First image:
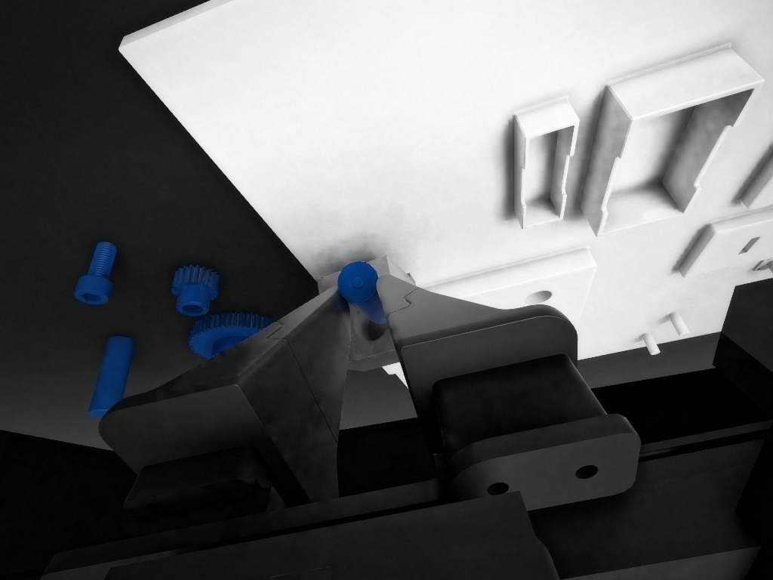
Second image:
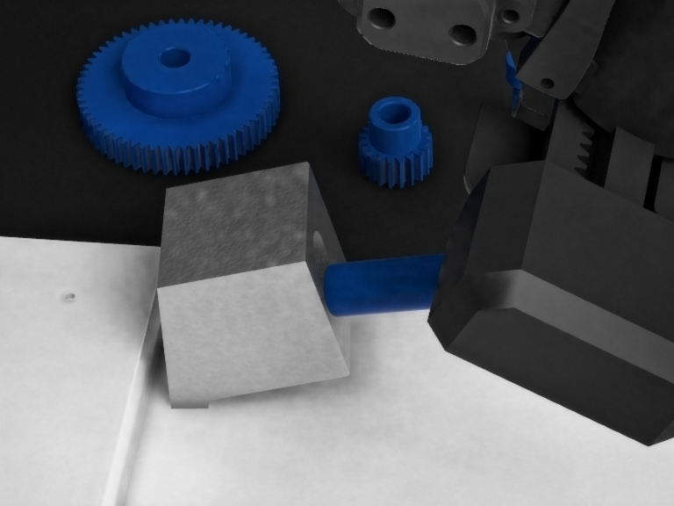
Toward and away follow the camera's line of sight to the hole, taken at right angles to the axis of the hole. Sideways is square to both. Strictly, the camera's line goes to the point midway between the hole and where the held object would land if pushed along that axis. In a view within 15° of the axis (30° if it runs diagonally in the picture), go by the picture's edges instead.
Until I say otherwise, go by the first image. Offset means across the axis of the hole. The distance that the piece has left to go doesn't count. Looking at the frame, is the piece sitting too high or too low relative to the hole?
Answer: Too high
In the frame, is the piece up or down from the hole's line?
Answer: It's up from the line in the frame.
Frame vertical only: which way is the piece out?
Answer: Toward the top
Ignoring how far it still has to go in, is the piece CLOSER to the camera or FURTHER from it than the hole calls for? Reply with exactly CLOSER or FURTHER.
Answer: CLOSER
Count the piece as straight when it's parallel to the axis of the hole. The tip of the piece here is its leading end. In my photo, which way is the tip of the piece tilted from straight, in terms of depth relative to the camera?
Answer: Away from the camera
